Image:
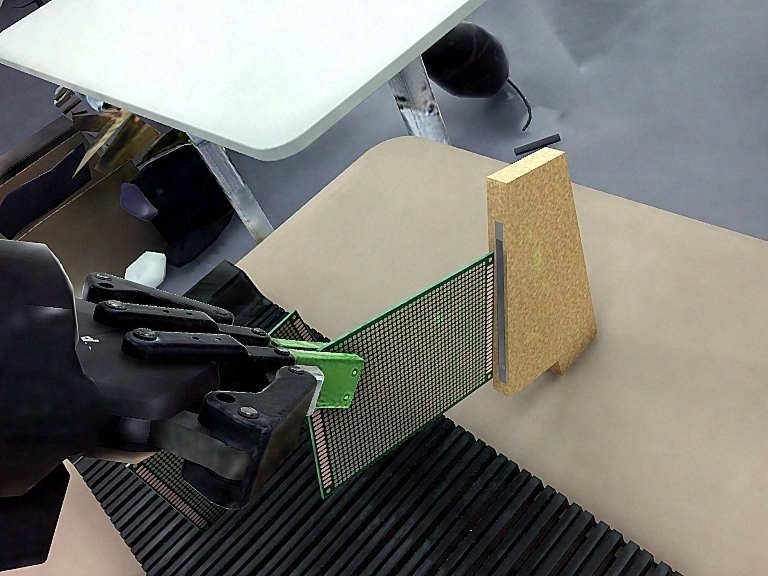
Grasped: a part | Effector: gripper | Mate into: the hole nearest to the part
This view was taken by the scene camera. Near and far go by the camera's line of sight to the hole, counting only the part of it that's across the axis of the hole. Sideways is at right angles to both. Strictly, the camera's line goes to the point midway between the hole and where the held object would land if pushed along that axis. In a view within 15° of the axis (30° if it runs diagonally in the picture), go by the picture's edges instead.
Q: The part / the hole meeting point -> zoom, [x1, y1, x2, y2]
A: [200, 180, 580, 560]
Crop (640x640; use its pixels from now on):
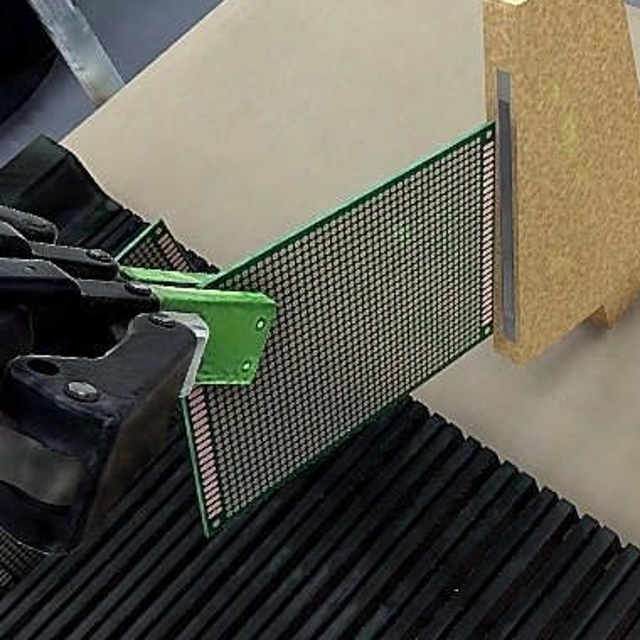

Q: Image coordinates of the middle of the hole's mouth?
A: (506, 215)

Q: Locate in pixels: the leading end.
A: (493, 232)

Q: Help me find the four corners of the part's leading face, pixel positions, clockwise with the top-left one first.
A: (492, 119), (496, 121), (493, 333), (490, 331)

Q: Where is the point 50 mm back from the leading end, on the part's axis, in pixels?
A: (380, 304)

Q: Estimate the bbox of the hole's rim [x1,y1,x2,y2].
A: [498, 98, 513, 320]

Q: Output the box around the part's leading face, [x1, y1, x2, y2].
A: [490, 119, 496, 333]

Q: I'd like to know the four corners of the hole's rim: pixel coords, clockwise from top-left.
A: (498, 98), (509, 103), (513, 320), (504, 314)

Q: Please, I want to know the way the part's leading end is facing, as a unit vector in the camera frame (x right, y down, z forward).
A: [0.74, -0.40, 0.55]

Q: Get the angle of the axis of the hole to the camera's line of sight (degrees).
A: 52 degrees

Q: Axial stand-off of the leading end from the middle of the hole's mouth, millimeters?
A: 5.4 mm

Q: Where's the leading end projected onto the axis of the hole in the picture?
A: (495, 223)

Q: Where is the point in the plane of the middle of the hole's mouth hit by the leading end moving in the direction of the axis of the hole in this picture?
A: (504, 224)

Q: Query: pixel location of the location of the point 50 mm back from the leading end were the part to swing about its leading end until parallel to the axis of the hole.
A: (378, 309)

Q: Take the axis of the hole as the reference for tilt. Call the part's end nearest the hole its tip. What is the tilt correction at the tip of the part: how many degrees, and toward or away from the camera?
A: 3° toward the camera

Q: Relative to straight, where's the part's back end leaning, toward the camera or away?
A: It's leaning toward the camera.

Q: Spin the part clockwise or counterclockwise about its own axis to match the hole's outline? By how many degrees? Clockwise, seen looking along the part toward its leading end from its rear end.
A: 0 degrees

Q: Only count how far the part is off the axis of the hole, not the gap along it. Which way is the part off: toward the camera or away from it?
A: Away from the camera, 3.4 mm.

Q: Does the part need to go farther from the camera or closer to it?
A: Closer to the camera, by 3.4 mm.

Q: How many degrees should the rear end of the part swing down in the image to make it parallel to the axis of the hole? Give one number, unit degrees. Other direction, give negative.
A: +1

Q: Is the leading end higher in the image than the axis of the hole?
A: No
